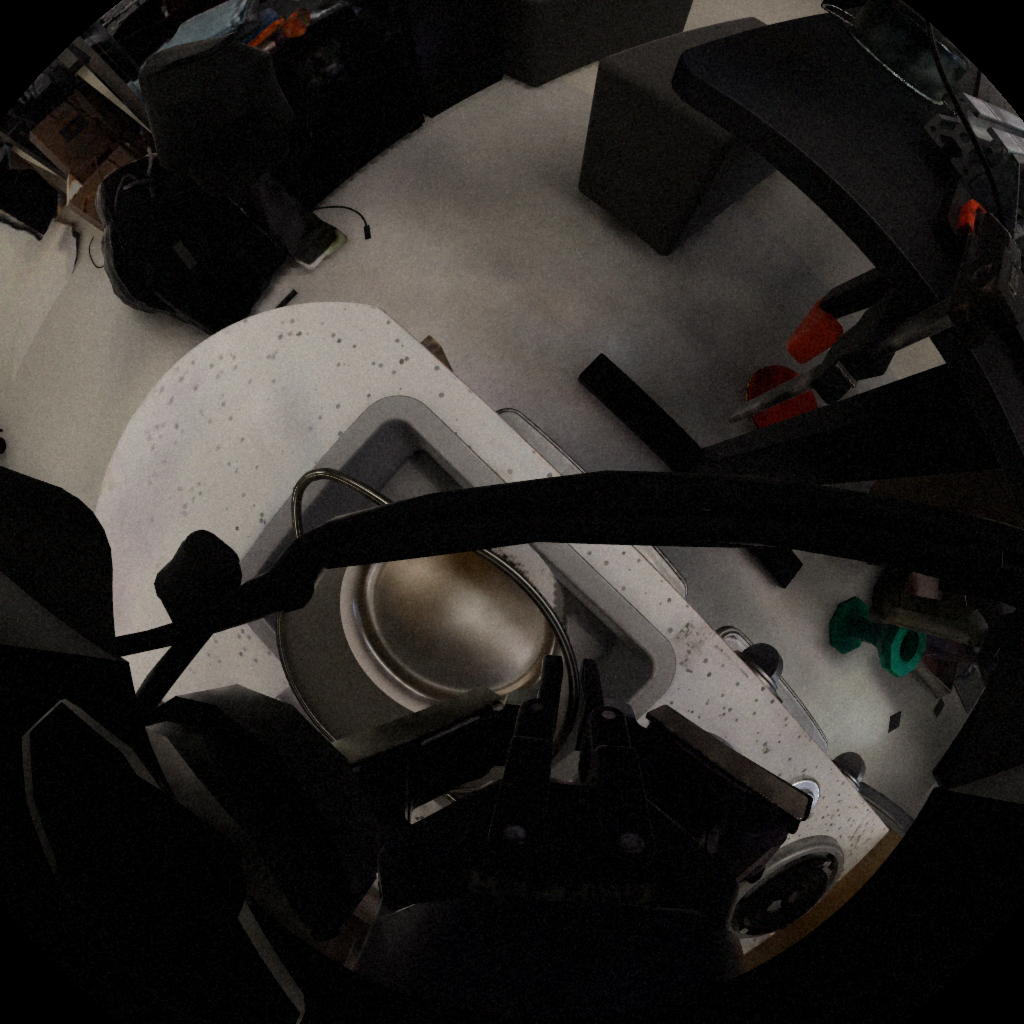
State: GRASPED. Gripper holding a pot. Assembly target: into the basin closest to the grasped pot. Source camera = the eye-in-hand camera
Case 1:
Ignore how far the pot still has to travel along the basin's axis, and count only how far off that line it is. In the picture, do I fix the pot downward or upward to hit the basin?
Fix it downward in the picture.
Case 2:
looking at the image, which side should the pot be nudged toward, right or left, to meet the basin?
left
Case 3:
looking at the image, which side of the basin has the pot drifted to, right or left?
right
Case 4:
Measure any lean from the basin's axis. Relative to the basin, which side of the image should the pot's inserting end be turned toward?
Left
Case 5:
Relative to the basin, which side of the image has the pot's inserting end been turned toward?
Right
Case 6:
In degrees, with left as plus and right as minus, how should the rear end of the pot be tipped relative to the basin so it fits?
-9°
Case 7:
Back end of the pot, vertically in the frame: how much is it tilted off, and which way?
12°, down
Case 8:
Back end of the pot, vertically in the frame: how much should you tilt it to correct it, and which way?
12°, up
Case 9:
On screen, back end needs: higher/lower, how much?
Higher, 12°
